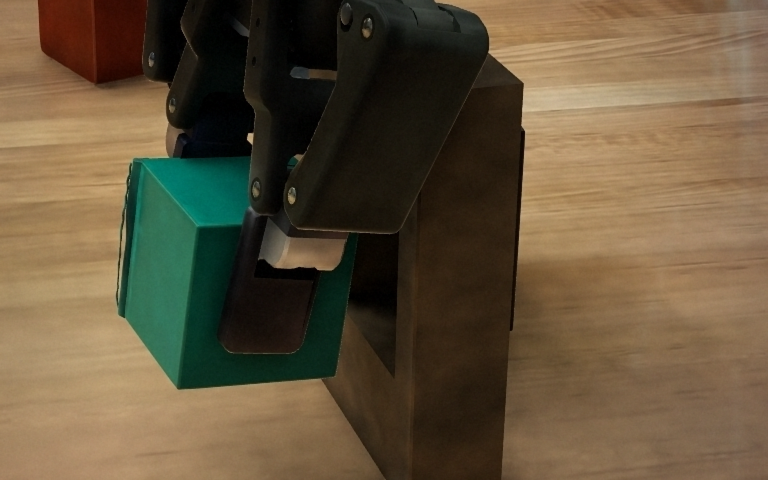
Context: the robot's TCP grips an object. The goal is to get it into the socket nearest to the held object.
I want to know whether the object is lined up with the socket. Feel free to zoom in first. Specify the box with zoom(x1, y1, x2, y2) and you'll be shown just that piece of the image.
zoom(60, 80, 460, 480)
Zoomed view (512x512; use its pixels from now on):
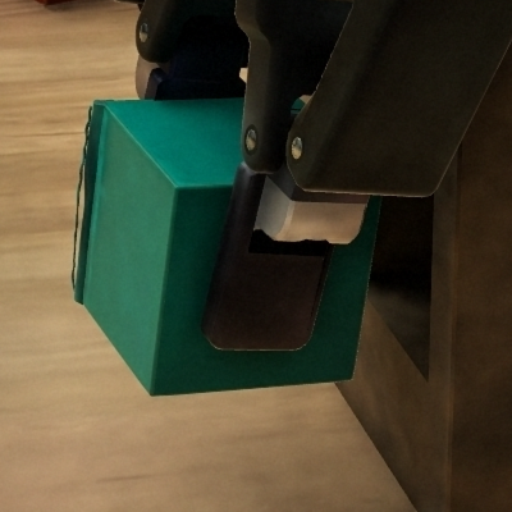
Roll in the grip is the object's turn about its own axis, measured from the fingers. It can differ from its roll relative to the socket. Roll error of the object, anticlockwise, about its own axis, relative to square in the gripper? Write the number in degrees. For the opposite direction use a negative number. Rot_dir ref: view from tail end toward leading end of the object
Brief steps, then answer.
Across its leading end, its midline runs from (310, 332) to (340, 134)
Square in the fingers, that would run from (310, 332) to (340, 134)
So it's rolled about 0°
Answer: 0
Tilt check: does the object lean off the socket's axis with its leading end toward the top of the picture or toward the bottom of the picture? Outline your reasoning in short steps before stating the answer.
Leading end at (325, 235)
30 mm back along its center line: (189, 242)
If it were straight, that would be at (183, 253)
The difference has a component of 10.3 px toward the top of the picture
At about 4.96 px/mm, that's 10.3 / 4.96 = 2.1 mm
Its tail end leans asin(2.1 / 30) = 4° that way, so its leading end points toward the bottom of the picture
Answer: Down
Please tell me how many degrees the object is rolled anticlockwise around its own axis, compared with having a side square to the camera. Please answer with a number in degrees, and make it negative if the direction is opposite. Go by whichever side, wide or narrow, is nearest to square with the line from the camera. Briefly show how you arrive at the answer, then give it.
Across its leading end, its midline runs from (310, 332) to (340, 134)
Square to the camera, that would run from (330, 344) to (319, 125)
So it's rolled about 26° clockwise
Answer: -26
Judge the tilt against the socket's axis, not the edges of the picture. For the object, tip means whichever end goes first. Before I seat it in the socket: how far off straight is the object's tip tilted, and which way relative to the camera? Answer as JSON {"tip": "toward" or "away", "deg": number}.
{"tip": "away", "deg": 9}
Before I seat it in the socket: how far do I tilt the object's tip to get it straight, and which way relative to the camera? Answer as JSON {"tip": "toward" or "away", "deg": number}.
{"tip": "toward", "deg": 9}
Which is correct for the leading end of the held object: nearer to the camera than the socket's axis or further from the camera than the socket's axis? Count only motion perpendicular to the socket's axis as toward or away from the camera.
Further
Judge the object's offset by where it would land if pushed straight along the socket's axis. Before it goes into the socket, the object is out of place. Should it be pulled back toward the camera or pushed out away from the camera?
Pulled back
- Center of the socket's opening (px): (393, 230)
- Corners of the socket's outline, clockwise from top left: (359, 82), (434, 170), (428, 384), (356, 283)
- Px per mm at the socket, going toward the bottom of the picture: 4.8
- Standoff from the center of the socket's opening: 13.9 mm
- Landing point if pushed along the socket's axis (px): (389, 226)
